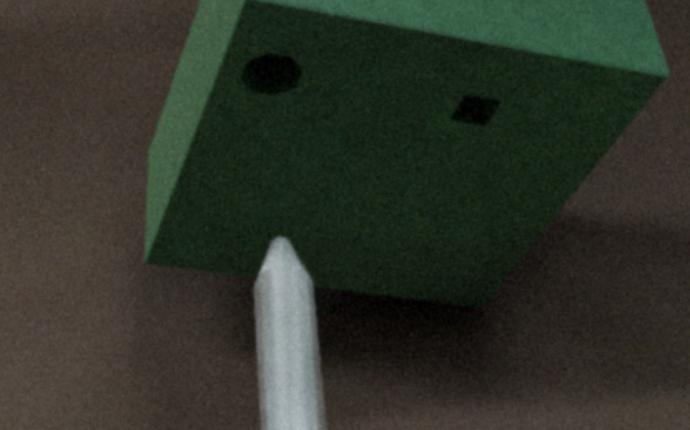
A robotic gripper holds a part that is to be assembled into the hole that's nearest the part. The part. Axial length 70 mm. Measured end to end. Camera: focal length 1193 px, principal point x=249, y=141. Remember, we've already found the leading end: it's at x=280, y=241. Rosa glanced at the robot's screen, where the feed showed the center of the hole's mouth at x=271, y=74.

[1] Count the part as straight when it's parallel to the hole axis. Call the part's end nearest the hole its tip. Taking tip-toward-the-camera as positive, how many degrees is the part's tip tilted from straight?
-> -4 degrees
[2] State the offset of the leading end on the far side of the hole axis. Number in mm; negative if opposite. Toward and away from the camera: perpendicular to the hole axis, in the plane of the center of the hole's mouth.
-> -2.8
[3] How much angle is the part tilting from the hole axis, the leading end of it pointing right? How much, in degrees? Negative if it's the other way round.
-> -1
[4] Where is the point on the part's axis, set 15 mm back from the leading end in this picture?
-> x=286, y=336
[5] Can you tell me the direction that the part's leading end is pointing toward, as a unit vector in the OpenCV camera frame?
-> [-0.04, -0.72, 0.69]
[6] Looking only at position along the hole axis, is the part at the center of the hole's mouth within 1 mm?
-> No
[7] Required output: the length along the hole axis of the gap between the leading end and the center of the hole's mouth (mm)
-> 32.2
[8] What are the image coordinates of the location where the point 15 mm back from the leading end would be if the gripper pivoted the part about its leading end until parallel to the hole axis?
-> x=285, y=341
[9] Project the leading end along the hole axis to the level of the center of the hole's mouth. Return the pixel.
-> x=271, y=62
